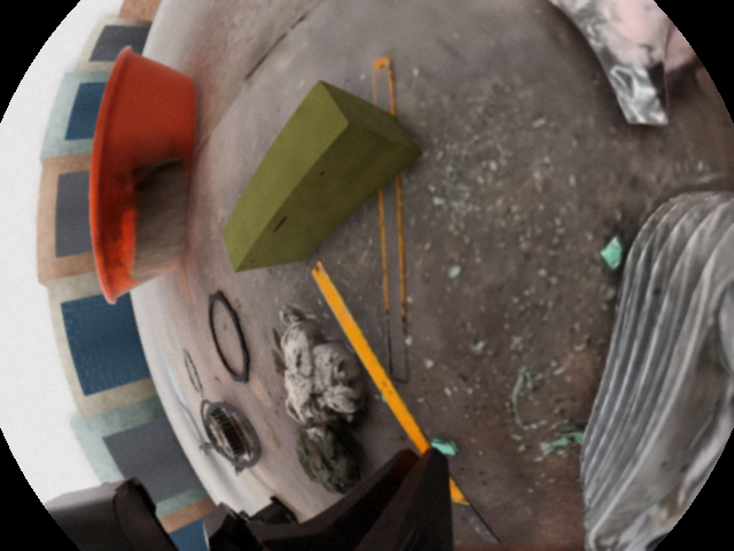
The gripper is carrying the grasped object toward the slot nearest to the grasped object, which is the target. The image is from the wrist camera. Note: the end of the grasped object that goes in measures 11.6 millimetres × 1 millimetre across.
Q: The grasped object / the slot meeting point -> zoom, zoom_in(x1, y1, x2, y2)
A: zoom_in(220, 190, 400, 370)
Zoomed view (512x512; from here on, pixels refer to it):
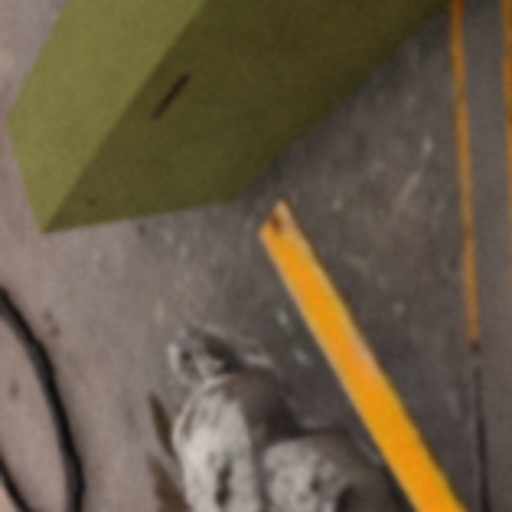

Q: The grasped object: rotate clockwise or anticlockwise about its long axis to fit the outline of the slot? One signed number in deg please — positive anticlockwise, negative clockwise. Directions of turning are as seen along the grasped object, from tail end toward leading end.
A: -13

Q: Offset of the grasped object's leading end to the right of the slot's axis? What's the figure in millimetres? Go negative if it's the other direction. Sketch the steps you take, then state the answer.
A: Leading end at [271, 215], slot at [169, 97]
Gap along the axis ≈ 25.2 mm
Pushed straight in, it lands at [212, 77]
Its miss has a component of 47.0 px to the right
Scale that way ≈ 6.21 px/mm
Offset = 47.0 / 6.21 = 7.6 mm
Final answer: 7.6

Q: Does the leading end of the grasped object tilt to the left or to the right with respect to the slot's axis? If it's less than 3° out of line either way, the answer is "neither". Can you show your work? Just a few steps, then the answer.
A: Leading end at [271, 215]
30 mm back along its center line: [371, 391]
If it were straight, that would be at [355, 399]
The difference has a component of 17.4 px to the right
At about 6.9 px/mm, that's 17.4 / 6.9 = 2.5 mm
Its tail end leans asin(2.5 / 30) = 5° that way, so its leading end points to the left
Final answer: left
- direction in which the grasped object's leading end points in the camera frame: [-0.51, -0.85, 0.16]
